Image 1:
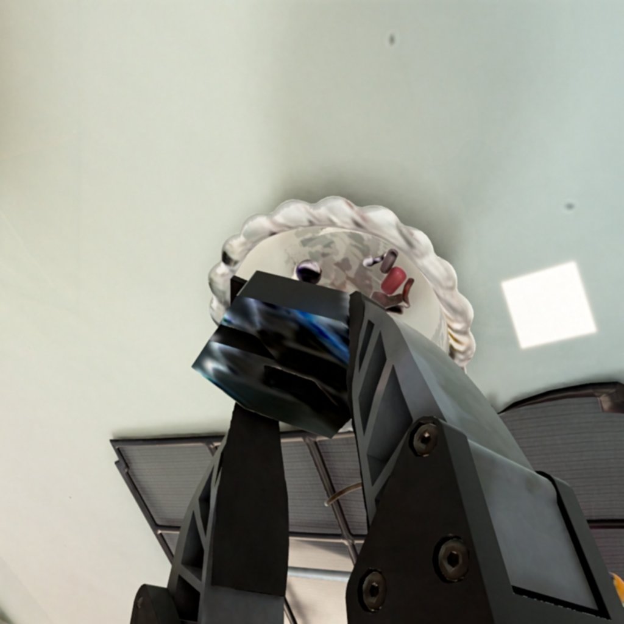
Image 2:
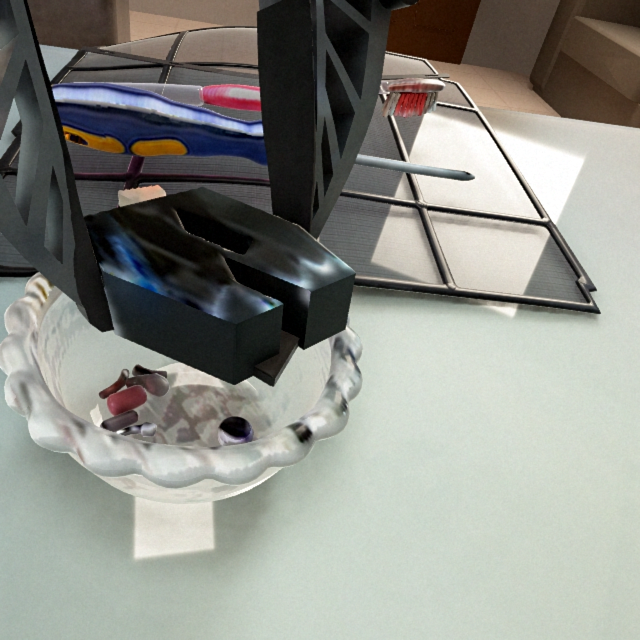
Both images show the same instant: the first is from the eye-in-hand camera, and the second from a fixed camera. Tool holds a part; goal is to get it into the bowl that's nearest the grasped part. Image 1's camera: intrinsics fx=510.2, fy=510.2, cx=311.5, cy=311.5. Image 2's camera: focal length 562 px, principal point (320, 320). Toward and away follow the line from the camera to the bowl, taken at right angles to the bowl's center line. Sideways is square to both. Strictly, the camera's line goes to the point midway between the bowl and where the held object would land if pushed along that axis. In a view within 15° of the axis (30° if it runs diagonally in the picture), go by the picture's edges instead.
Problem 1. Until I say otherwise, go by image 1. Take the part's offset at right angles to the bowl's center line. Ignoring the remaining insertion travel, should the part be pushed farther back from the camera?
Yes.
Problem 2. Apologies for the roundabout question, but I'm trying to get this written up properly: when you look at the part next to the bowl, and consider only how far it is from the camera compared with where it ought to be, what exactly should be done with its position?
Move it farther from the camera
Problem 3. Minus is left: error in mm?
-8 mm
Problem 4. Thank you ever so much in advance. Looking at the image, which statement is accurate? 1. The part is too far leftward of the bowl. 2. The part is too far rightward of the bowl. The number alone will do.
1
